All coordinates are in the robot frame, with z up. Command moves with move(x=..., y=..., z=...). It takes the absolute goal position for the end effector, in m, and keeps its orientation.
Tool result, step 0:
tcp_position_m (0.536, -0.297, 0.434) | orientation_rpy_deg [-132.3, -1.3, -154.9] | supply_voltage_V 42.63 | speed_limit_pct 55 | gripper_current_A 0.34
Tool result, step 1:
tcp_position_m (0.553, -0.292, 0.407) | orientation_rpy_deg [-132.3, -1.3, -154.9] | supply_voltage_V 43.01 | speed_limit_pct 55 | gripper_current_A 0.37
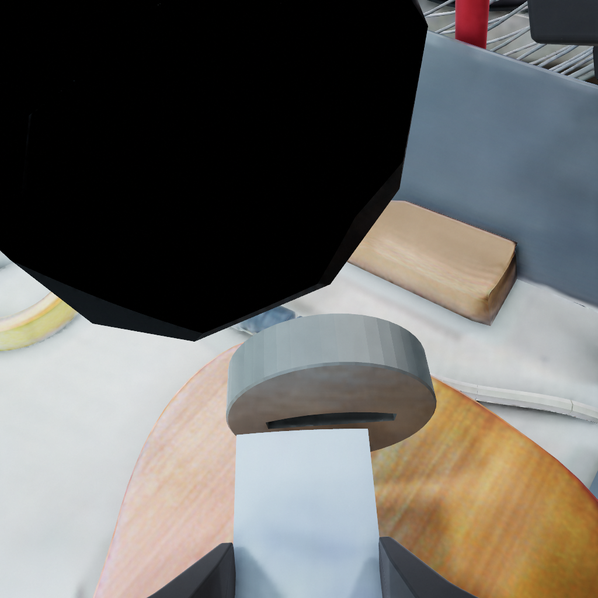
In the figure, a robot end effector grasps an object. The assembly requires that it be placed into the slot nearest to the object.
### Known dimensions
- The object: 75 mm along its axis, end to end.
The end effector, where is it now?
(0.553, -0.292, 0.407)
